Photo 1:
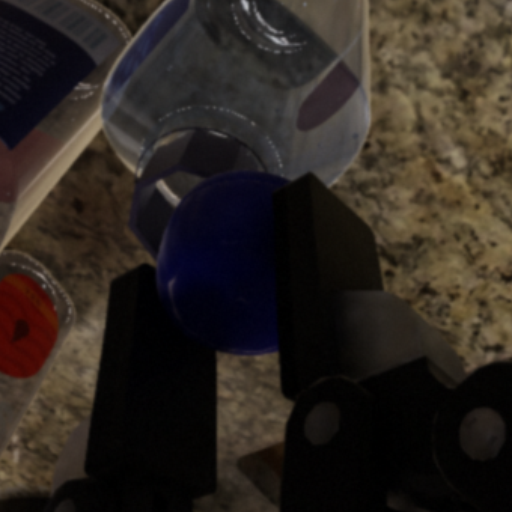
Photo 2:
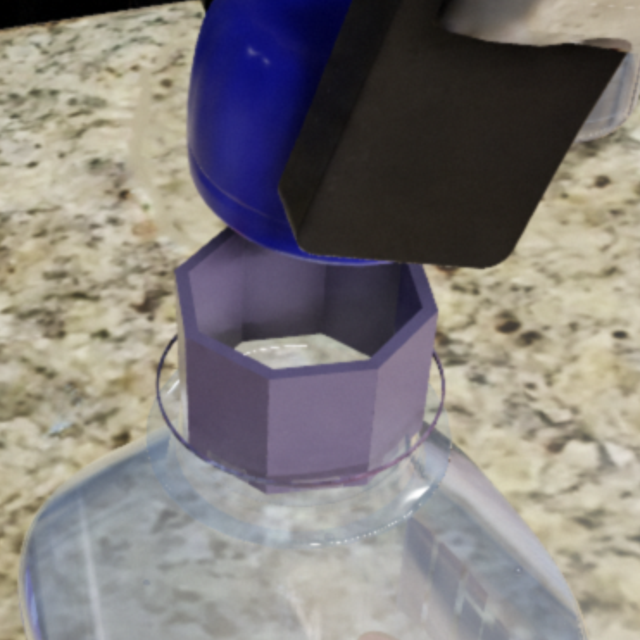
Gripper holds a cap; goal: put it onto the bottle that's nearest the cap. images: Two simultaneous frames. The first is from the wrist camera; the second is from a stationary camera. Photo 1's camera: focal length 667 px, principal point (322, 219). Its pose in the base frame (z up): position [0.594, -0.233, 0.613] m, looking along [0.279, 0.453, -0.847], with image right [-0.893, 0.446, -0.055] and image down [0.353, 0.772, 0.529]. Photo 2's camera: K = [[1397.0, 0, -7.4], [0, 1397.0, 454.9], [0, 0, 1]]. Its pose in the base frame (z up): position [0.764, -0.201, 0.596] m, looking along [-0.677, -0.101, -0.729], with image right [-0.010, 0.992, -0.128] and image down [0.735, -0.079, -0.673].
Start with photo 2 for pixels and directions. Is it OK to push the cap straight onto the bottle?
Not yet. Tilt the cap's rear end 5 deg left, pivoting on its leading end. Shift the cap 2.9 mm left and 13.2 mm toward the camera. Then slide it straight on.
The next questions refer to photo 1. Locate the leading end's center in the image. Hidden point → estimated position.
(253, 233)
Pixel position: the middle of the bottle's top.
(191, 222)
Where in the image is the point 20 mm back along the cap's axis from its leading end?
(239, 305)
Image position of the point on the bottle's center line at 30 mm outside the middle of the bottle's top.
(150, 319)
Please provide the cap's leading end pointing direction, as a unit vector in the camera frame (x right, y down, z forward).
[0.04, -0.60, 0.80]
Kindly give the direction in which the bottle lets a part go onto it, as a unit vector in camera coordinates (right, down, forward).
[0.06, -0.53, 0.85]
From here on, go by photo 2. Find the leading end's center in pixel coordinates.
(337, 172)
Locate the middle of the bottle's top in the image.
(301, 289)
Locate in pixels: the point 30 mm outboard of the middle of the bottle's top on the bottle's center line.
(313, 22)
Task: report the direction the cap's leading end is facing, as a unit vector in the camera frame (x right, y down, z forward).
[0.04, 0.65, 0.75]
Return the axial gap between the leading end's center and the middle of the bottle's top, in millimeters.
4.6 mm
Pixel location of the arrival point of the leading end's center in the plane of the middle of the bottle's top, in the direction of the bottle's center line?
(334, 208)
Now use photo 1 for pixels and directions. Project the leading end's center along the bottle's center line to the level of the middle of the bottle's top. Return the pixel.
(257, 220)
